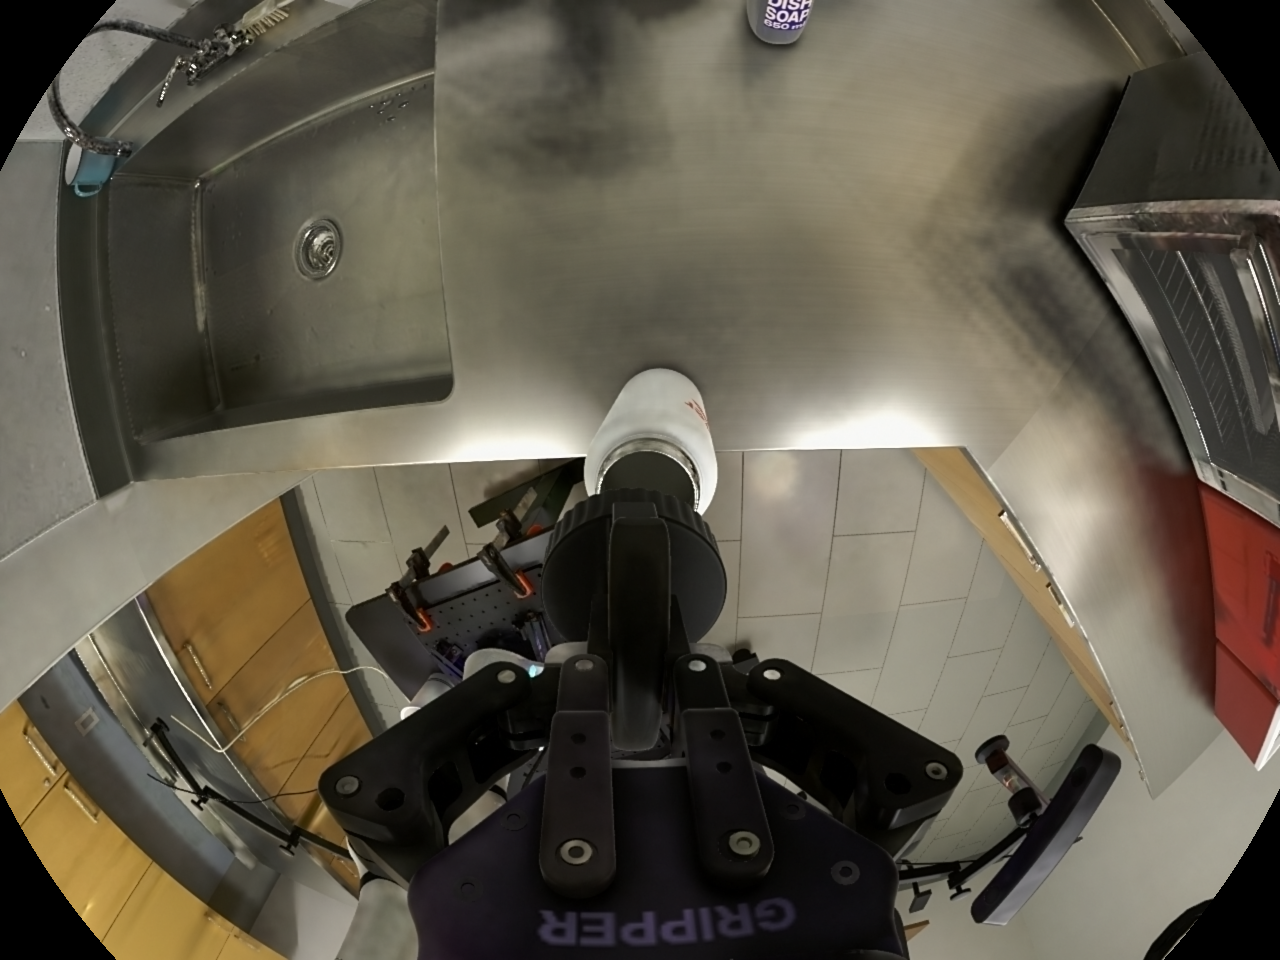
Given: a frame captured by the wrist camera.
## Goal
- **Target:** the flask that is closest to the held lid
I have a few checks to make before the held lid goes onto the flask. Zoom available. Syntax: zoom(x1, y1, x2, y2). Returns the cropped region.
zoom(360, 410, 880, 930)
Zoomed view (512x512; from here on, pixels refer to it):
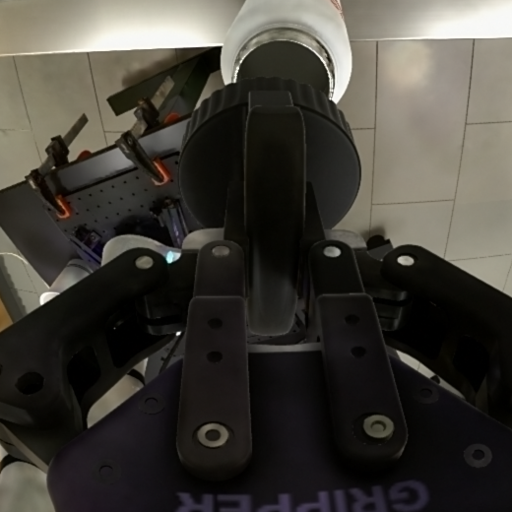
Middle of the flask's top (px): (282, 85)
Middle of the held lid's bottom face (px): (267, 152)
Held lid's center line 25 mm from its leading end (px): (268, 189)
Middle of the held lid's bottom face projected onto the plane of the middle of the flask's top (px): (283, 64)
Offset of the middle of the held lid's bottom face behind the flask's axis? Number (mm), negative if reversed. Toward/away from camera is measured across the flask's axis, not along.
-13.9
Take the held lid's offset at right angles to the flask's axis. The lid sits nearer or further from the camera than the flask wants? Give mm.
Nearer, 13.9 mm.
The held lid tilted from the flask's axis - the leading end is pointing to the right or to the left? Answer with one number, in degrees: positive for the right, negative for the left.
-5
